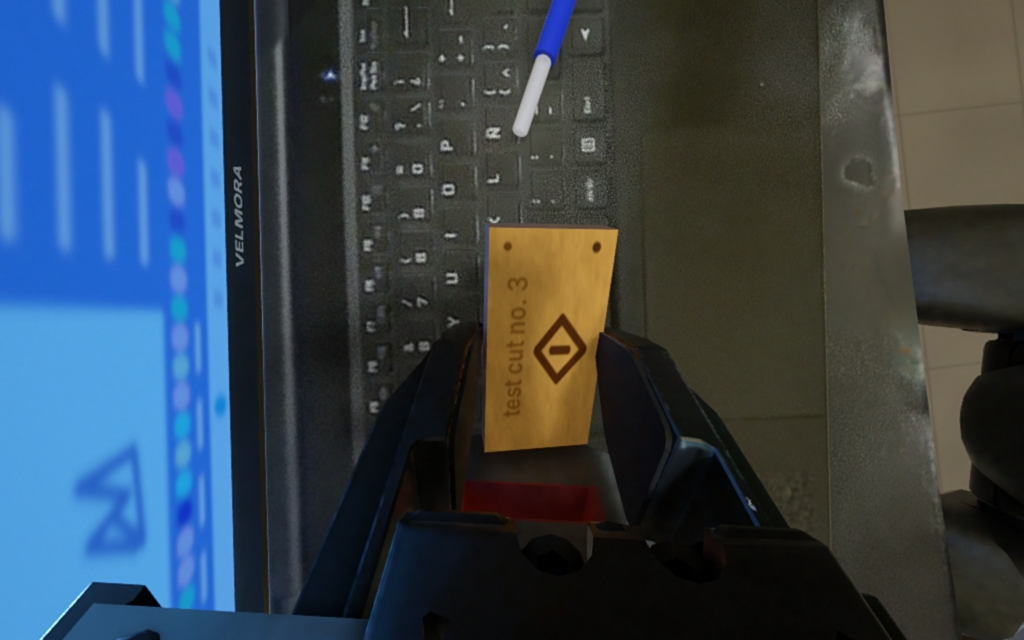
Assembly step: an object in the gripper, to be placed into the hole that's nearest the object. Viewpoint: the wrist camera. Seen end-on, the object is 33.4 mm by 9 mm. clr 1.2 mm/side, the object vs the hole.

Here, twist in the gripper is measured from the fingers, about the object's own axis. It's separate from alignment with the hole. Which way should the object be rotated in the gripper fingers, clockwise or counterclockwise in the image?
Clockwise

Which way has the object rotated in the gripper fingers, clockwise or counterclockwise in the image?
Counterclockwise

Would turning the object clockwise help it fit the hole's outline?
Yes.

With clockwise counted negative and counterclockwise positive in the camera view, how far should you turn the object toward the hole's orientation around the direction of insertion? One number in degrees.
-10.9°

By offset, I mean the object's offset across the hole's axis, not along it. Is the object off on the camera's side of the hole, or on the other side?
the other side
